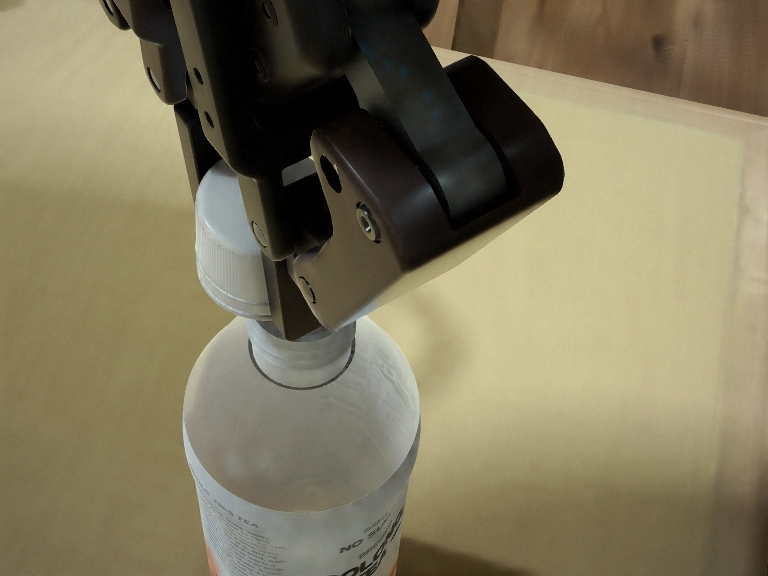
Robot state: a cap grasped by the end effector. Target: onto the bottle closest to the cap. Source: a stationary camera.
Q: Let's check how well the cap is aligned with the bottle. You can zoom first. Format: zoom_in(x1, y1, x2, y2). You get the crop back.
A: zoom_in(170, 110, 470, 410)
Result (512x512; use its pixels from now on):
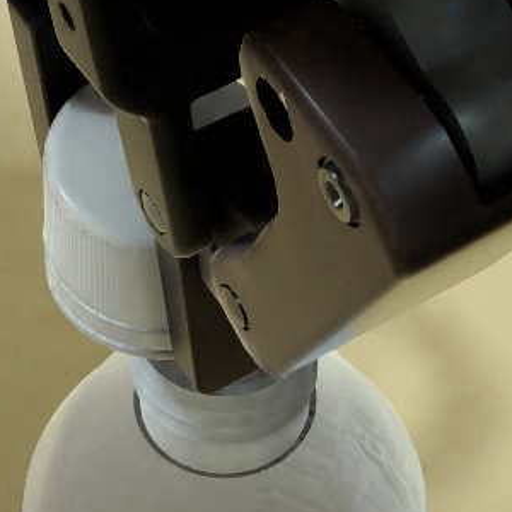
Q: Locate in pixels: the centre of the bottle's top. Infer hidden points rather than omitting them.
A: (224, 319)
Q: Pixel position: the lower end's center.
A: (168, 257)
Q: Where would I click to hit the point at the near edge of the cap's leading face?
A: (170, 361)
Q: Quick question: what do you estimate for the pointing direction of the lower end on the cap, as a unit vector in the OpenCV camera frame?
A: [-0.06, 0.55, 0.83]
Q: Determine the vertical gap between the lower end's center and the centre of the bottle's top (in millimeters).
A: 15.2
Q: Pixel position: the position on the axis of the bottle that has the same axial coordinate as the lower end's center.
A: (224, 256)
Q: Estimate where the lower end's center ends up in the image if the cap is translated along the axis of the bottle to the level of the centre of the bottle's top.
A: (171, 320)
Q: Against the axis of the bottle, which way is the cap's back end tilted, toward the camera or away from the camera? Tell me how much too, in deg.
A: 0°
